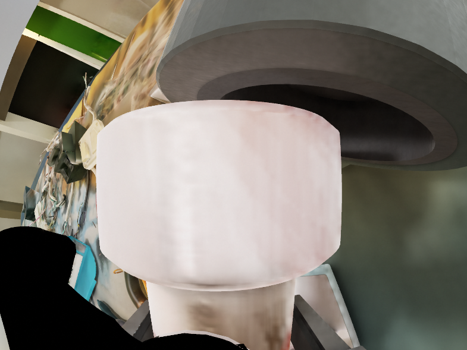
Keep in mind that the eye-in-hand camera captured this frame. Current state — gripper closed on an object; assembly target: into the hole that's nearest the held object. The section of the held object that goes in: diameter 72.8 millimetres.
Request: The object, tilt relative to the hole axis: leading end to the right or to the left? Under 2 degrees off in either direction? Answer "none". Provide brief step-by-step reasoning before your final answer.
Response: Leading end at (218, 132)
50 mm back along its center line: (221, 285)
If it were straight, that would be at (183, 280)
The difference has a component of 36.8 px to the right
At about 3.01 px/mm, that's 36.8 / 3.01 = 12.2 mm
Its back end leans asin(12.2 / 50) = 14° that way, so its leading end points to the left
Final answer: Left

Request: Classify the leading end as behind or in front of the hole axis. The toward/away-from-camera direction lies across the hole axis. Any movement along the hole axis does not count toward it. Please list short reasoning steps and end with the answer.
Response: Leading end at (218, 132), hole at (324, 134)
Gap along the axis ≈ 8.5 mm
Pushed straight in, it lands at (224, 107)
Its miss has a component of 4.8 px toward the viewer
Scale that way ≈ 0.81 px/mm
Offset = 4.8 / 0.81 = 5.9 mm
Final answer: In front

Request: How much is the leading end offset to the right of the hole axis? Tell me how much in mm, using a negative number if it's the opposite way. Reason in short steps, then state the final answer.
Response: Leading end at (218, 132), hole at (324, 134)
Gap along the axis ≈ 8.5 mm
Pushed straight in, it lands at (224, 107)
Its miss has a component of 104.8 px to the left
Scale that way ≈ 3.09 px/mm
Offset = 104.8 / 3.09 = 33.9 mm
Final answer: -33.9

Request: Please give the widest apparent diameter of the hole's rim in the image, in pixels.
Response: 220 px

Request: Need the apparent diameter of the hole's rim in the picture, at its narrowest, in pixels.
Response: 65 px

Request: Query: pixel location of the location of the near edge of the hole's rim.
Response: (368, 96)

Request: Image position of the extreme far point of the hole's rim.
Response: (306, 149)

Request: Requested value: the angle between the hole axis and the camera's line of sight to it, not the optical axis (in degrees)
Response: 76 degrees

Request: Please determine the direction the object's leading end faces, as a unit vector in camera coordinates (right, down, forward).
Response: [-0.01, -1.00, 0.05]

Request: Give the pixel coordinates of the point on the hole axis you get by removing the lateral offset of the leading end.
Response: (320, 158)
